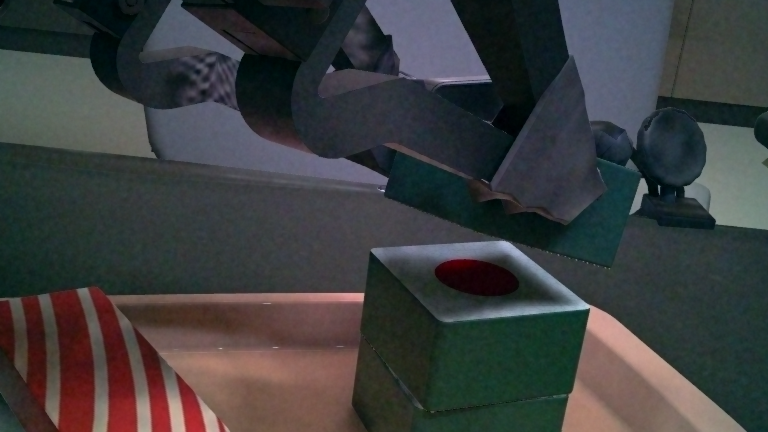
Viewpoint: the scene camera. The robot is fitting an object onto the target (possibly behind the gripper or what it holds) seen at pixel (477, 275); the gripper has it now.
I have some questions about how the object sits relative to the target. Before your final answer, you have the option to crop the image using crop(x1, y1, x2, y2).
crop(300, 62, 670, 432)
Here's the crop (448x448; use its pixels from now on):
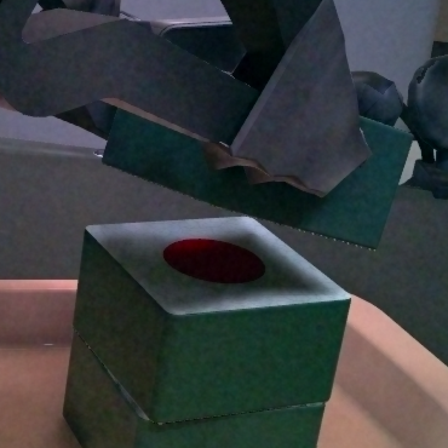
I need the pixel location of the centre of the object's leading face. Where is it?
(234, 208)
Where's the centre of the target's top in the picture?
(214, 259)
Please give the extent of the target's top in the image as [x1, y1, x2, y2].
[80, 213, 358, 314]
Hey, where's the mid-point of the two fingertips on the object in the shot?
(260, 147)
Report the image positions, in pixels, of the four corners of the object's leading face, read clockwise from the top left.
(95, 163), (251, 207), (381, 255), (213, 209)
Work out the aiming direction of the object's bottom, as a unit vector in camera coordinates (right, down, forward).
[-0.30, 0.95, 0.06]
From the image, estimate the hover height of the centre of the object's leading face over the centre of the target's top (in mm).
11.7 mm
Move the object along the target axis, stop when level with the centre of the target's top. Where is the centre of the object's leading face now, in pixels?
(224, 269)
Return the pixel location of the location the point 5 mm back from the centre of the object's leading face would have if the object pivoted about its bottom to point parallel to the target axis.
(239, 181)
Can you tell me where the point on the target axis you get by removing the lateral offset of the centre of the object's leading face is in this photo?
(224, 198)
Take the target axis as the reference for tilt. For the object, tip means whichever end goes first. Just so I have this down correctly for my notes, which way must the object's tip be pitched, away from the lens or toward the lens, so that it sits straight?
Away
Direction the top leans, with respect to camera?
Away from the camera.
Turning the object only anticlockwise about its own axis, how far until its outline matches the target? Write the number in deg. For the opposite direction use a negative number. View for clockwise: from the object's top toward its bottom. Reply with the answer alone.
-4
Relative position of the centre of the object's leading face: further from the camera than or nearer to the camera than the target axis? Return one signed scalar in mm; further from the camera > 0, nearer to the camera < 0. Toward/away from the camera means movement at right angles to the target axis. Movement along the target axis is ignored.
-3.7
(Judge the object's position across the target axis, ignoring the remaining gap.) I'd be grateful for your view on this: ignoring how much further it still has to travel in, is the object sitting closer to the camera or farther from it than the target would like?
closer
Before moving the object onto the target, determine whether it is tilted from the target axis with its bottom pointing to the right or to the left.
left
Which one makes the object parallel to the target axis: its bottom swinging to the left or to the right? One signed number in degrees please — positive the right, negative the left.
8
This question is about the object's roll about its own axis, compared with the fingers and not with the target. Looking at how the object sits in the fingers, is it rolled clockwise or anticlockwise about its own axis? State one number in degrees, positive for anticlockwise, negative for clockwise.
0
